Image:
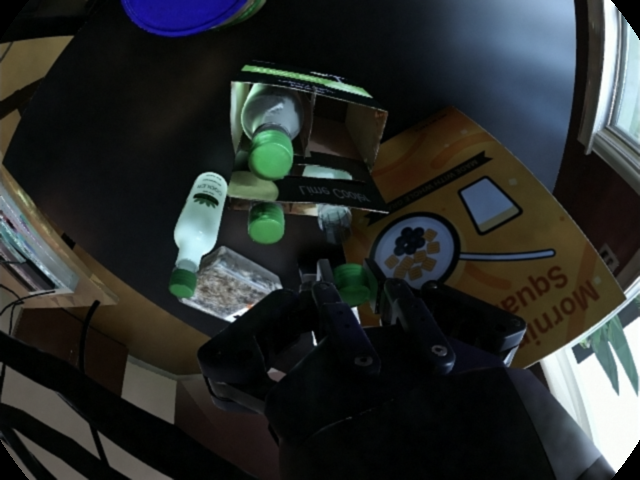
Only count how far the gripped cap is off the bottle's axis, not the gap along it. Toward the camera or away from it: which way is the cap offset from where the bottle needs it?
Away
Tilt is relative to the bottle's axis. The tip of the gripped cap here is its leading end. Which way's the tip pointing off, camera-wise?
Away from the camera.
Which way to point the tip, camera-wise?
Toward the camera.
